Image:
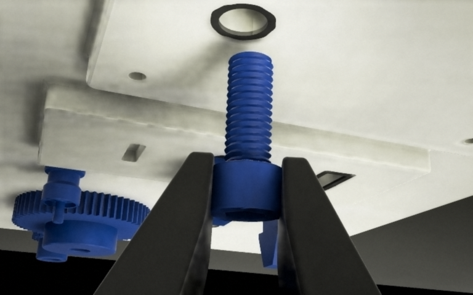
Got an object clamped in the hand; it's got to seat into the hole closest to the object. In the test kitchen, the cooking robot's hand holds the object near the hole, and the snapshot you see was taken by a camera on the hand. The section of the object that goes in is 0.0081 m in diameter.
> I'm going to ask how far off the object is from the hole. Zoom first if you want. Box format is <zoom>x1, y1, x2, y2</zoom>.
<zoom>140, 0, 400, 260</zoom>
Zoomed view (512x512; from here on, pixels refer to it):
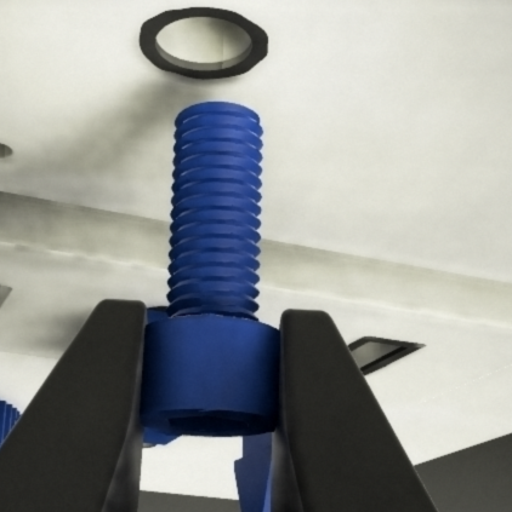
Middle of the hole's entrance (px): (203, 44)
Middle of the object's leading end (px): (218, 121)
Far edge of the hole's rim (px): (203, 70)
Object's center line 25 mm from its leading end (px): (210, 386)
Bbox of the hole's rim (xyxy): [154, 16, 251, 70]
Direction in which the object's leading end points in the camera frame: [0.04, -0.96, 0.29]
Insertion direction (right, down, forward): [0.03, -0.94, 0.35]
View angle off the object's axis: 64°
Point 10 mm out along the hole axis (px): (200, 142)
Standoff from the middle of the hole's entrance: 6 mm
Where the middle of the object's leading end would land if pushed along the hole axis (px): (220, 66)

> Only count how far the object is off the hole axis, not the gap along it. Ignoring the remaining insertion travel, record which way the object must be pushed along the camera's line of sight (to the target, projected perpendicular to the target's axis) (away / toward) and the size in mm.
Toward, 4 mm

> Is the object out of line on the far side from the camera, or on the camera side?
On the far side from the camera, 4 mm.

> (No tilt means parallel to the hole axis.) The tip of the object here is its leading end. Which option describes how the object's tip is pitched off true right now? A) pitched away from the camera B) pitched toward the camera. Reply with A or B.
B

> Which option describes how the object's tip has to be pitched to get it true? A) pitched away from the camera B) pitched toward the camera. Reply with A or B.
A
